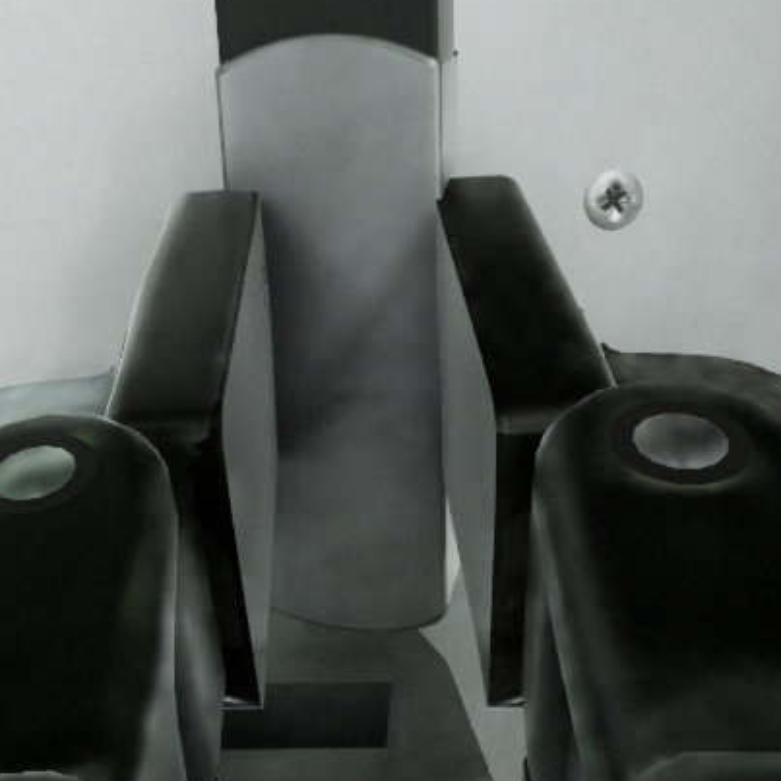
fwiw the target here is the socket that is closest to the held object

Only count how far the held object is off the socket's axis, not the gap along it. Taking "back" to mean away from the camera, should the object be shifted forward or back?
forward
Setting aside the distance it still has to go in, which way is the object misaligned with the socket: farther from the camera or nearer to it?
Farther
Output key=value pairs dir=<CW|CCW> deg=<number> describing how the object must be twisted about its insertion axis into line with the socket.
dir=CCW deg=20
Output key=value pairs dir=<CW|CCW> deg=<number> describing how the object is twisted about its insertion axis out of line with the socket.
dir=CW deg=20
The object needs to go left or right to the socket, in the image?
Left
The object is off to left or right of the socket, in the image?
Right
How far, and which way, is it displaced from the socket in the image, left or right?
5.3 mm right
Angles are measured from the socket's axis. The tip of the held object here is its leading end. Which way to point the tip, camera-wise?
Toward the camera.
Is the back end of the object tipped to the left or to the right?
left
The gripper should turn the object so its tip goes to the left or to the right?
So the tip goes to the left.
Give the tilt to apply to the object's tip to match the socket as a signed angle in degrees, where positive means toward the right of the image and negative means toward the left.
-5°
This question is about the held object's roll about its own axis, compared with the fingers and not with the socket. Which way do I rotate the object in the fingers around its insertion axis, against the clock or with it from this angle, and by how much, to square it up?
Against the clock, 14°
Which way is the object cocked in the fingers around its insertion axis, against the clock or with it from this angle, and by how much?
With the clock, 14°
